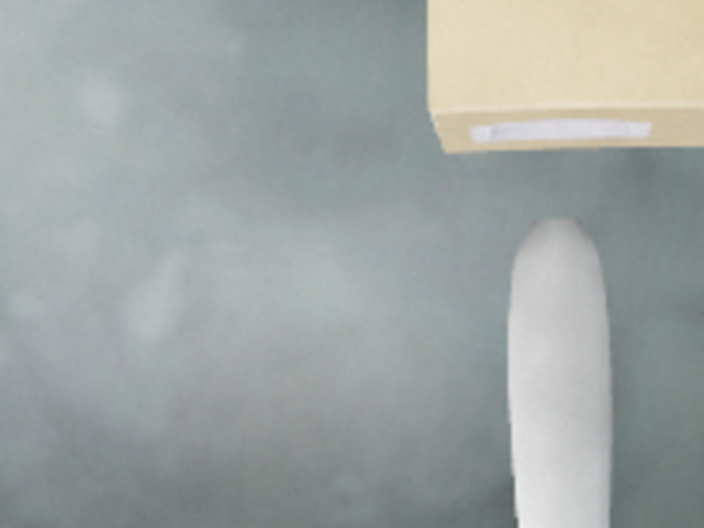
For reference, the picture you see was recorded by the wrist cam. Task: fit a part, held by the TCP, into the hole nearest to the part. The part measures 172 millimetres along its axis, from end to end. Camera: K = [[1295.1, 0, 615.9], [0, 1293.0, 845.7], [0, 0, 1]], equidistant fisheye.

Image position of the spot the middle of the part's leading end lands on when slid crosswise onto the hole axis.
(562, 211)

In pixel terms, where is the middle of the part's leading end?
(556, 219)

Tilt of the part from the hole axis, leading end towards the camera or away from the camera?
towards

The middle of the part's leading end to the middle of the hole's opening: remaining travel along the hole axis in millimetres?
9.1 mm

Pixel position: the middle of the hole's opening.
(560, 129)

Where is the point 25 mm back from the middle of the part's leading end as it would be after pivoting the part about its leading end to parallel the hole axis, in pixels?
(562, 447)

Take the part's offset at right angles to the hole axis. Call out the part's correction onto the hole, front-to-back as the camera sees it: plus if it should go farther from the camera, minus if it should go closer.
-4.3 mm

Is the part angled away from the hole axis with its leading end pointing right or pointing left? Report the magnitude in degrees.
0°

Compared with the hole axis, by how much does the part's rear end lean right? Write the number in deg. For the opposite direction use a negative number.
0

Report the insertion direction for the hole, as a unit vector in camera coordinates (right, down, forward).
[-0.02, -0.96, -0.29]

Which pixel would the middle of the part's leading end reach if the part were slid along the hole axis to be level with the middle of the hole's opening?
(554, 139)

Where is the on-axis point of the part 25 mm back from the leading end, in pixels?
(560, 446)

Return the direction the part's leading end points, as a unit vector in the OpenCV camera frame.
[-0.02, -0.93, -0.37]
